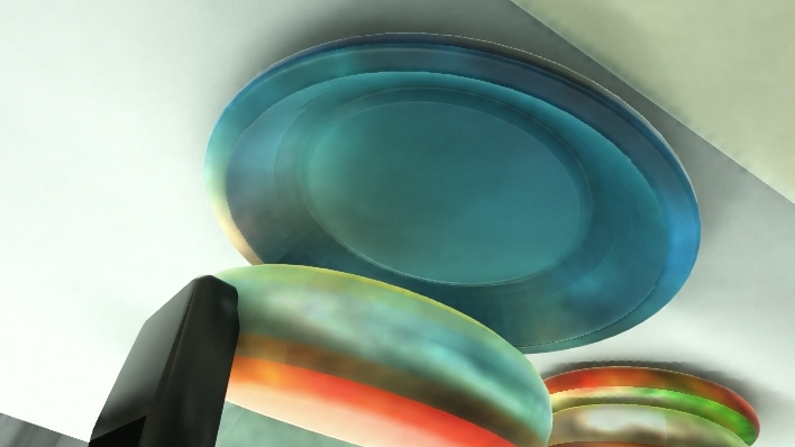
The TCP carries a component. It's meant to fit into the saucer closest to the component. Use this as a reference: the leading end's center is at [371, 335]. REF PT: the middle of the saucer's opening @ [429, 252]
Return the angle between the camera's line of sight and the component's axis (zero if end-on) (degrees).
73.4 degrees
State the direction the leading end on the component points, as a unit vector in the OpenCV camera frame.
[0.27, -0.87, 0.41]
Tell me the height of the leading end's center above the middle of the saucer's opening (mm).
18.9 mm
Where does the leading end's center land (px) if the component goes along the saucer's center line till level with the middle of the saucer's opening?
[389, 262]
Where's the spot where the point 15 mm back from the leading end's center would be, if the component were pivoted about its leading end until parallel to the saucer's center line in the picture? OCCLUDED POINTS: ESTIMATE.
[354, 405]
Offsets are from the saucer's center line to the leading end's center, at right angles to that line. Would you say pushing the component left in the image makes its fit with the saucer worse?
Yes
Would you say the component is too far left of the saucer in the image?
Yes
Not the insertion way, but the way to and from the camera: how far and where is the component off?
7.1 mm too far from the camera
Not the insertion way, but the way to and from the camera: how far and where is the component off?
7.1 mm too far from the camera
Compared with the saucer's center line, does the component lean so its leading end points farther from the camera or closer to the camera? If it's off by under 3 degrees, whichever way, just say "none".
closer
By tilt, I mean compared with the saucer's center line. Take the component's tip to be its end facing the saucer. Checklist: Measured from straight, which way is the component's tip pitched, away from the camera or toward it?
The tip is pitched 8.2° toward the camera.
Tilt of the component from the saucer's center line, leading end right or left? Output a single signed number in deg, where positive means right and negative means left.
1.5
